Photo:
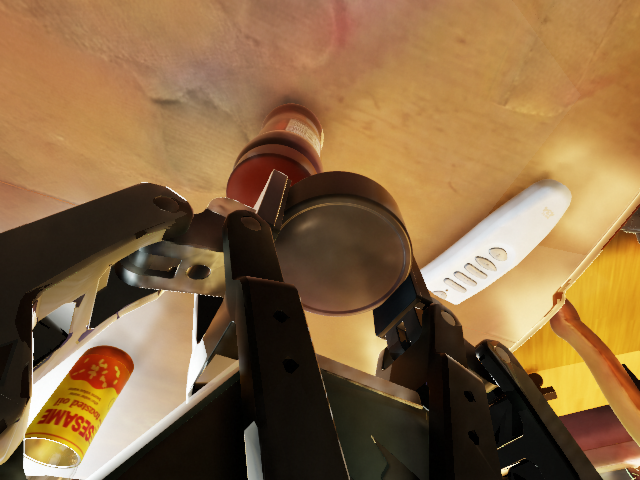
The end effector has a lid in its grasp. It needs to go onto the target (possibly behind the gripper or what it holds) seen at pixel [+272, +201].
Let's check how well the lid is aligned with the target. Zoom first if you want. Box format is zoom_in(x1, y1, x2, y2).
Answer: zoom_in(150, 0, 530, 380)
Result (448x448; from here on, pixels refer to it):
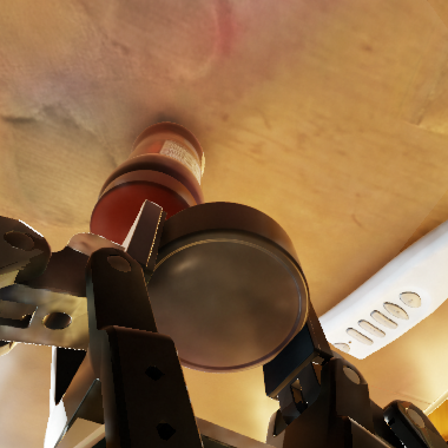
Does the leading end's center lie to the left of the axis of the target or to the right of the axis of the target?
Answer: Right
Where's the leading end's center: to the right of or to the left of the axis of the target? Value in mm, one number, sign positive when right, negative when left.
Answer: 26.8
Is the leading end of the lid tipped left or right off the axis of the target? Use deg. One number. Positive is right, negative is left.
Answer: 1
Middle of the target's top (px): (144, 237)
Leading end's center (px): (219, 275)
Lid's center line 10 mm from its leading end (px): (219, 293)
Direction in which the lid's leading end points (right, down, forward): [0.03, -0.55, 0.83]
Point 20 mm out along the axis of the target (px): (136, 265)
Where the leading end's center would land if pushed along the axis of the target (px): (216, 243)
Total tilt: 2 deg
